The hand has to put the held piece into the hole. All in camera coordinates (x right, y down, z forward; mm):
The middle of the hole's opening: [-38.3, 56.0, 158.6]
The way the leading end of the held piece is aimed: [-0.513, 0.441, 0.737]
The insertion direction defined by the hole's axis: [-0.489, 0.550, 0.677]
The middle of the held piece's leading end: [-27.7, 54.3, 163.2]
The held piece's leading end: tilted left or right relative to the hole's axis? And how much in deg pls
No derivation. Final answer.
left, 2°
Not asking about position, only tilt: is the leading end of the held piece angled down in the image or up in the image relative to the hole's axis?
up
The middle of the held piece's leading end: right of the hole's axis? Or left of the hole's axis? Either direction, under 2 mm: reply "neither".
right
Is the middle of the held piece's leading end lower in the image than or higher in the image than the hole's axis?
higher
